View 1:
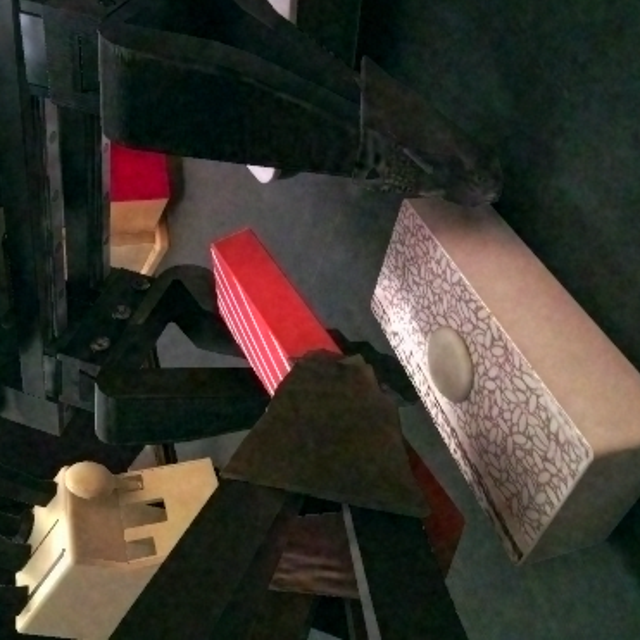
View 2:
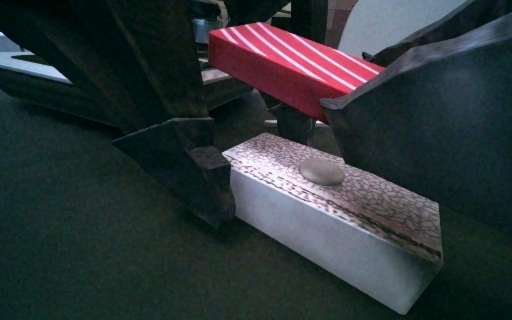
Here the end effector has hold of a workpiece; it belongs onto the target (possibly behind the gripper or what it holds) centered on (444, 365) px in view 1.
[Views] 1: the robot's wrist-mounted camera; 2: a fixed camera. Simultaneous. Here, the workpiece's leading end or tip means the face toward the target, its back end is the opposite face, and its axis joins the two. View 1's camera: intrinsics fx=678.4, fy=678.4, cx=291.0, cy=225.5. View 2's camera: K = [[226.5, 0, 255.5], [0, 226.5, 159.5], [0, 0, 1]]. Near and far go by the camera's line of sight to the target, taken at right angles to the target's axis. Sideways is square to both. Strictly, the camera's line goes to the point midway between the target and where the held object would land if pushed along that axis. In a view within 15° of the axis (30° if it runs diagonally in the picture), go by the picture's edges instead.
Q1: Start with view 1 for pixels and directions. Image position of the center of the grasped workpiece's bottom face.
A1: [336, 381]
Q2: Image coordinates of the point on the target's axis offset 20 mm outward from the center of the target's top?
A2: [356, 379]
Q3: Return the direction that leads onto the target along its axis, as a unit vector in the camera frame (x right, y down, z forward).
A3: [0.94, -0.08, 0.33]
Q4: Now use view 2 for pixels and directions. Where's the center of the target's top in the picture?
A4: [322, 168]
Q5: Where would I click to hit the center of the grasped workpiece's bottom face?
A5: [329, 101]
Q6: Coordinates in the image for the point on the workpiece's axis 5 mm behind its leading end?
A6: [336, 84]
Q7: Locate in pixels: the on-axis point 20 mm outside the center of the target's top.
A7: [337, 111]
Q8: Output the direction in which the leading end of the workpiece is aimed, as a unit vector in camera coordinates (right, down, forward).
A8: [-0.14, 0.71, 0.69]
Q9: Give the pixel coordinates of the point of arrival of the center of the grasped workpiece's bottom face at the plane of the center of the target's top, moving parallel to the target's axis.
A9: [313, 168]
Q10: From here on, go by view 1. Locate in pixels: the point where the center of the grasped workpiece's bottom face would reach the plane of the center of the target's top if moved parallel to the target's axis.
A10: [435, 364]
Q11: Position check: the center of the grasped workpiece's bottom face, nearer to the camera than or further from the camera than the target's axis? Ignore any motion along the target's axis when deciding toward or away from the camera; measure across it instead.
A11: Further
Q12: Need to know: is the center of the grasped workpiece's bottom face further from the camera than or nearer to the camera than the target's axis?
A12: Further
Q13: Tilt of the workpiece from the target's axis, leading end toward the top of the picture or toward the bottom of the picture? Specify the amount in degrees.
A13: 16 degrees up
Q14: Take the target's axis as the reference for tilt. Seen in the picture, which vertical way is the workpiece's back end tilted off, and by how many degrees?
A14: Down, 16°
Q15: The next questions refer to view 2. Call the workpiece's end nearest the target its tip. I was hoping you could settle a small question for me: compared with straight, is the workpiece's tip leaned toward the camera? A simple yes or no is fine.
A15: No
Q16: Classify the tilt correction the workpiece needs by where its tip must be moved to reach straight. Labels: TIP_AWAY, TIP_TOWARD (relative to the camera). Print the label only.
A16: TIP_TOWARD
